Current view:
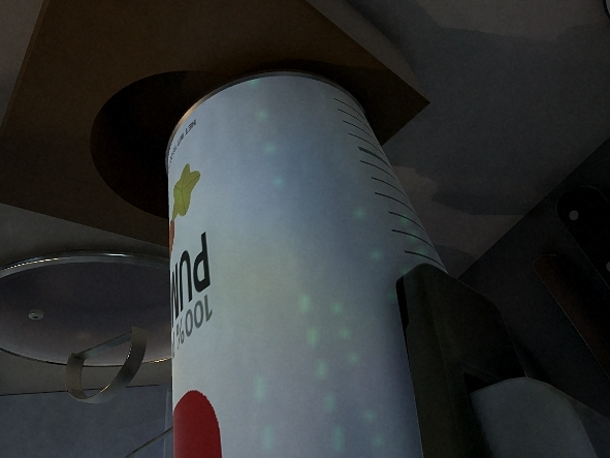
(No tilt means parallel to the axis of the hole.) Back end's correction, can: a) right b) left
b
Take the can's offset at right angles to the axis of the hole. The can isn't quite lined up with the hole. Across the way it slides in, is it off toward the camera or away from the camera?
toward
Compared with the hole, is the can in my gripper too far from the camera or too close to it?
It's too close to the camera.
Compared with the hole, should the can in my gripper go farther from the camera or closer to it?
It should go farther from the camera.
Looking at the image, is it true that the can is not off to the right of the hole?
No
